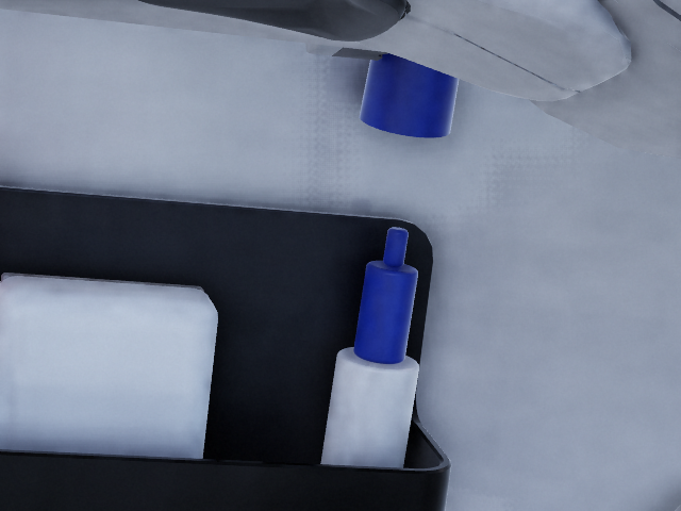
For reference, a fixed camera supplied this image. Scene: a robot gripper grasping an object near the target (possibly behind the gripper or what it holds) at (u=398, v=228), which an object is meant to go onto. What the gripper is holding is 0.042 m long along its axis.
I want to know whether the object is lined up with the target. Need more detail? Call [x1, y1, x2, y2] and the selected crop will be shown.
[280, 30, 500, 250]
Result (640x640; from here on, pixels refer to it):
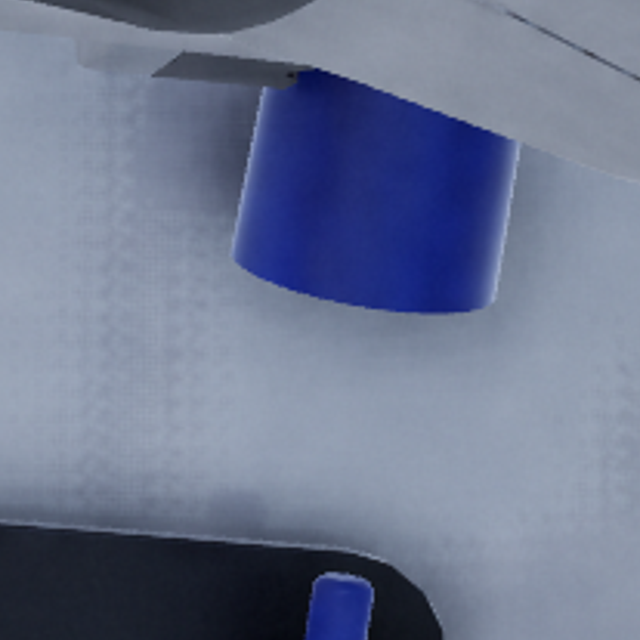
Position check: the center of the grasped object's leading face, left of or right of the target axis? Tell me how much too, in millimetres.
left, 1.6 mm
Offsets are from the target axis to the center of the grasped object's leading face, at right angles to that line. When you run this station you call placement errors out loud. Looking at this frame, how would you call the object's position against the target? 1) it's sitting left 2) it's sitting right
1
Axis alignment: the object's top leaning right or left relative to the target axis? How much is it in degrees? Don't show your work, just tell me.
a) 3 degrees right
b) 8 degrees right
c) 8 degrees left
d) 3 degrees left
a
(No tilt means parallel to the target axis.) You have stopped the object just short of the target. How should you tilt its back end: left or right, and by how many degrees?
Left, 3°
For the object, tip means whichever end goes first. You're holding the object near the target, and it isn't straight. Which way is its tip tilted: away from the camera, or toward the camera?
away
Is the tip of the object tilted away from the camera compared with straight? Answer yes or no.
yes
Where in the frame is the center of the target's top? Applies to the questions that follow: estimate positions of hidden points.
(344, 577)
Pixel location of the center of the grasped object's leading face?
(362, 273)
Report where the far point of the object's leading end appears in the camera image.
(368, 242)
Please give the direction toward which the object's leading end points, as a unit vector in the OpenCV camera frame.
[-0.16, 0.93, 0.32]
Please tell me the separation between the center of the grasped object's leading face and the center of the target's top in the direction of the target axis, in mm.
21.8 mm
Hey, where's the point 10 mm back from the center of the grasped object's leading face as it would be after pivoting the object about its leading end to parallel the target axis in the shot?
(381, 132)
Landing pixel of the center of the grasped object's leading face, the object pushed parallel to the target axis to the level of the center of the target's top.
(322, 575)
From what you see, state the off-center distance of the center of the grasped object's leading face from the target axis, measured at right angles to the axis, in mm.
1.7 mm
